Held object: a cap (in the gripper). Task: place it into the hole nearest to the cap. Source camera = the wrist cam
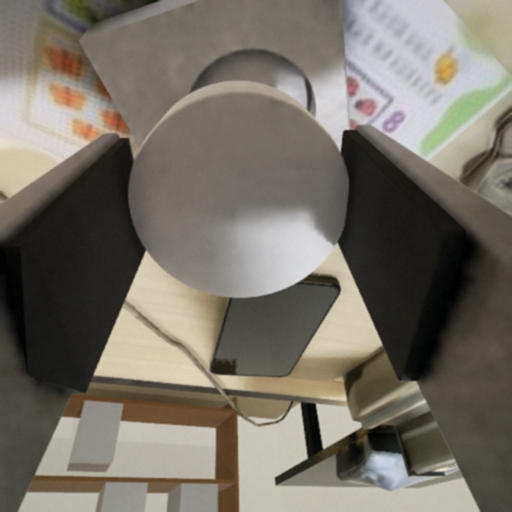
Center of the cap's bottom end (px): (239, 183)
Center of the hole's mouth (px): (251, 118)
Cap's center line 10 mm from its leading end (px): (240, 196)
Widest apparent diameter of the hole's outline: 130 px
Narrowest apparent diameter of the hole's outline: 123 px
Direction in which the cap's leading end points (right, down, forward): [-0.05, -0.53, 0.85]
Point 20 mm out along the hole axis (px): (254, 144)
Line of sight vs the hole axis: 28°
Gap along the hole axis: 61 mm
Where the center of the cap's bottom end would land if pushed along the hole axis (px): (236, 86)
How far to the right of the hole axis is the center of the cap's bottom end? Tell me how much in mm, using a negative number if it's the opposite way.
-5
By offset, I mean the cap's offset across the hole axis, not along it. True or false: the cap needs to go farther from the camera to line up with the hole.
True
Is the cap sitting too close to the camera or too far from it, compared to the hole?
Too close
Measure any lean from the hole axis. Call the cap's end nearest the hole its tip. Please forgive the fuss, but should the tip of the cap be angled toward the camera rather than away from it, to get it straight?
Yes
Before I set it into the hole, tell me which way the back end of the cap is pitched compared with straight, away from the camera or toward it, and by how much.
Toward the camera by 17°
